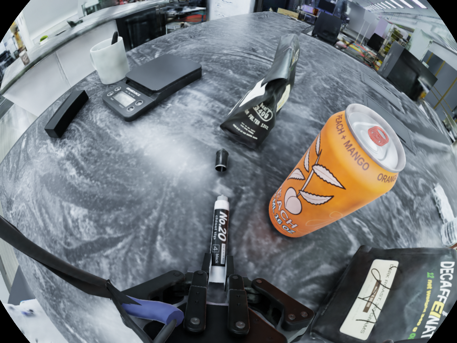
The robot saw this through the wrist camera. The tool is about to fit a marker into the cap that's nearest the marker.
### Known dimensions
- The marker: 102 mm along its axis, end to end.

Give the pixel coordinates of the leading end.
[222, 194]
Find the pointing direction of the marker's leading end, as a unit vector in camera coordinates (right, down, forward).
[0.06, -0.85, 0.52]
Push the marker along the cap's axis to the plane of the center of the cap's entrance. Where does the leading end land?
[224, 170]
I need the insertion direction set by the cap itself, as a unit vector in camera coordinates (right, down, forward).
[0.06, -0.86, 0.50]
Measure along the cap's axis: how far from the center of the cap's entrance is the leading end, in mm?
34.6 mm
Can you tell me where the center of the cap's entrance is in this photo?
[220, 168]
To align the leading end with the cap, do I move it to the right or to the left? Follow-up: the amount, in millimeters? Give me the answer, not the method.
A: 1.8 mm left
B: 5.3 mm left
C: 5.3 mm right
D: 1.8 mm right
B
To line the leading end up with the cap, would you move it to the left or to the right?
Left
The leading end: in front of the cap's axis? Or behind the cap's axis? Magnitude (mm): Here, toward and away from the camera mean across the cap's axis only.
Hard to tell from this view: probably between 4.0 mm in front and 7.0 mm behind. A closer look or another angle would help.
